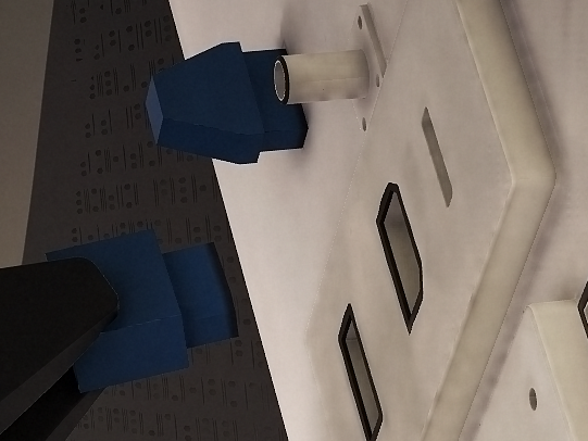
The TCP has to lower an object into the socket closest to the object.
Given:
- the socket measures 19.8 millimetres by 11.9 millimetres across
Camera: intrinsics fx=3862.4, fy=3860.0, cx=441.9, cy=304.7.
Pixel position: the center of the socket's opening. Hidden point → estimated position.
(400, 251)
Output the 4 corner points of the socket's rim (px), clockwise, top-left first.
(393, 180), (423, 280), (408, 322), (379, 223)
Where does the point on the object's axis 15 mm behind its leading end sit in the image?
(133, 306)
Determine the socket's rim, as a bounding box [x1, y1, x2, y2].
[379, 180, 423, 322]
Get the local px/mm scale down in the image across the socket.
6.2
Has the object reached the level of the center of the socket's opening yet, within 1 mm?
No
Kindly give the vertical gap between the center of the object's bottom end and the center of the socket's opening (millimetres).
29.1 mm
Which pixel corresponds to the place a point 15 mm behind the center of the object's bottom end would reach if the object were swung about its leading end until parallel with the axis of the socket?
(134, 294)
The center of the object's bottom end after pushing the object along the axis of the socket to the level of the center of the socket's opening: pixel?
(397, 267)
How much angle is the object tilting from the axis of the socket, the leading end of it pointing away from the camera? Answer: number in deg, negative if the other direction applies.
-9
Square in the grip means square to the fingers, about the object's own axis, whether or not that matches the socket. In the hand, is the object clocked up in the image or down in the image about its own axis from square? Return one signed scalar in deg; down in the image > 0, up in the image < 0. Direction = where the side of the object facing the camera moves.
-15
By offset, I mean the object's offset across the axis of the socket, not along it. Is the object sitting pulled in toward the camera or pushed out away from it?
Pushed out away from the camera, 2.8 mm.
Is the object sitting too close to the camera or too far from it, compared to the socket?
Too far
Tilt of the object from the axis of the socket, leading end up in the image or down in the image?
Up
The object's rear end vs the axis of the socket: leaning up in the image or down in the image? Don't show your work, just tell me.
Down
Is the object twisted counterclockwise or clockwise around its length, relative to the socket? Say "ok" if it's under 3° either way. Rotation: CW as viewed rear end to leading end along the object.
Counterclockwise
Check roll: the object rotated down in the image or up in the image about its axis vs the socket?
Up
